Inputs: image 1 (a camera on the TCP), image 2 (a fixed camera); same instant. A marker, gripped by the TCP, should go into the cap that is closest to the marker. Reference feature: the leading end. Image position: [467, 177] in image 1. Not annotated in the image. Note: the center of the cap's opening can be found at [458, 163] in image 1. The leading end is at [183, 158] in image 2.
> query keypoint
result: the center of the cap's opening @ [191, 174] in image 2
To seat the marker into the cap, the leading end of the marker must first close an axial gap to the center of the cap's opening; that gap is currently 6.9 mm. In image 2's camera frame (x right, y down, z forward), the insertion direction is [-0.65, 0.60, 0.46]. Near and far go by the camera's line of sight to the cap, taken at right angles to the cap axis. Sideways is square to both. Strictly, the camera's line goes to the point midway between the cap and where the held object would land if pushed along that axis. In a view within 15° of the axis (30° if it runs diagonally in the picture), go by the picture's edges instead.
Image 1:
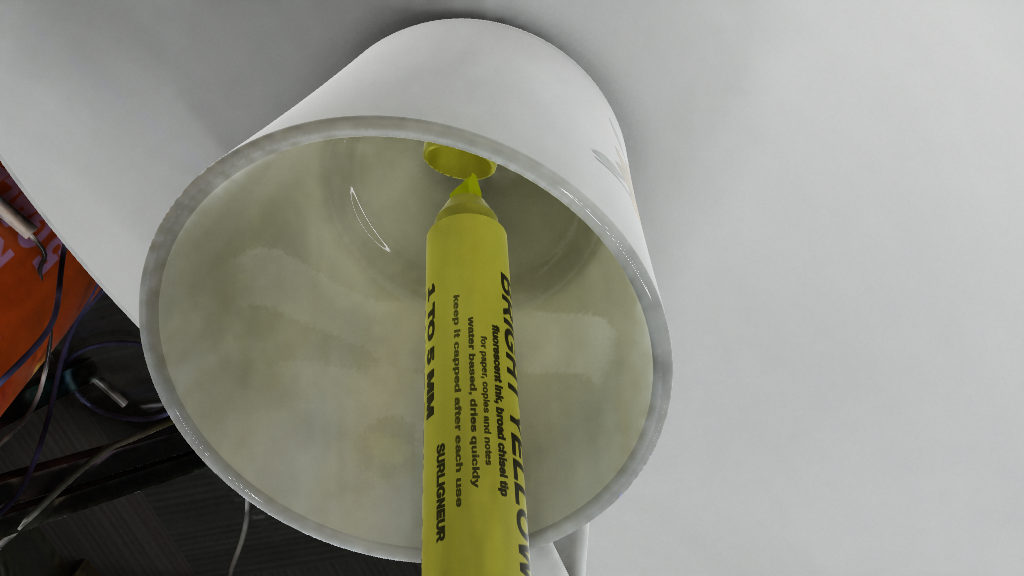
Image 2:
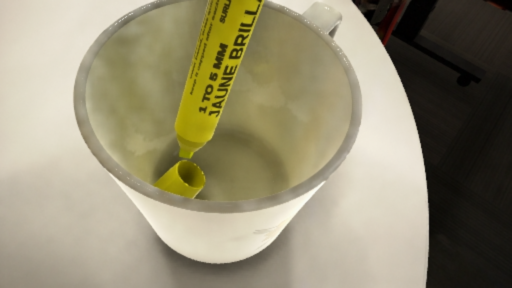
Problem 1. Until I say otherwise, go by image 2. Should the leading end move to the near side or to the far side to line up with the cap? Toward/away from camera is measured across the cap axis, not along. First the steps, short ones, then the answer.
Image 2: leading end at [183, 158], cap at [191, 174]
Image 1: leading end at [467, 177], cap at [458, 163]
Let g be the gap along the axis, d the offset away from image 2's camera, and s the offset to the right in image 2
s ≈ -7.4 mm
In image 2 it looks 2.5 mm out along the axis: 0.78 g + 0.62 d + 0.02 s = 2.5
In image 1 it looks 2.3 mm across the axis (right is positive): 0.69 d - 0.72 s = 2.3
Solving: g = 6.9 mm, d = -4.4 mm
Answer: Far side
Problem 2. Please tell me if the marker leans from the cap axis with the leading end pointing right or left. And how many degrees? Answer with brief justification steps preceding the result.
Leading end at [183, 158]
50 mm back along its center line: [216, 54]
If it were straight, that would be at [259, 79]
The difference has a component of 46.8 px left
At about 2.79 px/mm, that's 46.8 / 2.79 = 16.8 mm
Its tail end leans asin(16.8 / 50) = 20° that way, so its leading end points right
Answer: 20 degrees right
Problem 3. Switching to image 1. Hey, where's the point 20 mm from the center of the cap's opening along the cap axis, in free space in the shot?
[440, 247]
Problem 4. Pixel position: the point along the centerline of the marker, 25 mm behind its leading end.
[470, 274]
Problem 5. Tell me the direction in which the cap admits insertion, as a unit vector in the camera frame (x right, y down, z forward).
[0.18, -0.93, 0.33]
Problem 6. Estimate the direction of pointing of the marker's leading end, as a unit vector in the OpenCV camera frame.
[-0.05, -0.81, 0.58]
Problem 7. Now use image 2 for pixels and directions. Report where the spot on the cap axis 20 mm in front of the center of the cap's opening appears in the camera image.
[217, 148]
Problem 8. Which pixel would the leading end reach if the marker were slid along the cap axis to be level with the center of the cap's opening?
[174, 167]
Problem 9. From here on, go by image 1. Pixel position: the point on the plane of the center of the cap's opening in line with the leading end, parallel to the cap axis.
[473, 148]
